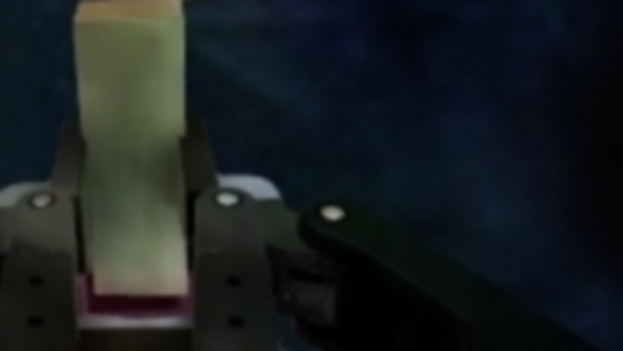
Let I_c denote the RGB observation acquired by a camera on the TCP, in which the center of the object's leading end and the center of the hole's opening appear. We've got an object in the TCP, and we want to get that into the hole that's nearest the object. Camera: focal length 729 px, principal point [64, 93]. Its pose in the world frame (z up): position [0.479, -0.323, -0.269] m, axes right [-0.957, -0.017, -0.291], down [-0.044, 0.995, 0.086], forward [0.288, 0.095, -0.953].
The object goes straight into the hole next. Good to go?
No. Roll the object 5° anticlockwise, as seen from its rear end. Move the object 2.8 mm to the left and 2.7 mm nearer to the camera. Then slide it straight in.
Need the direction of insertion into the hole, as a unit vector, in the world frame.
[0.00, 0.94, -0.34]
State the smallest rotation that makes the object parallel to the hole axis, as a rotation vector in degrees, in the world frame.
[0, 0, 0]
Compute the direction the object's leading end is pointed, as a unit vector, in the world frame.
[0.00, 0.94, -0.34]
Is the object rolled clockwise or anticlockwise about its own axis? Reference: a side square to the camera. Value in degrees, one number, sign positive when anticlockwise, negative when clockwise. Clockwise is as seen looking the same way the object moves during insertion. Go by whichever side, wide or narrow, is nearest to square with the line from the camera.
-3
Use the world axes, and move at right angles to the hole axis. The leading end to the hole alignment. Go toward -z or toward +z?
+z
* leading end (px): [141, 276]
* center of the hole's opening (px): [131, 290]
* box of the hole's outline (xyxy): [85, 269, 182, 314]
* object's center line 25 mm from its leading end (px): [137, 197]
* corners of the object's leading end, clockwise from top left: [99, 259], [185, 259], [187, 296], [94, 295]
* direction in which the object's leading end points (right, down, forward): [0.08, 0.91, 0.41]
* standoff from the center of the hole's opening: 2.3 mm
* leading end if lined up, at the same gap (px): [131, 283]
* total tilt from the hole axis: 0°
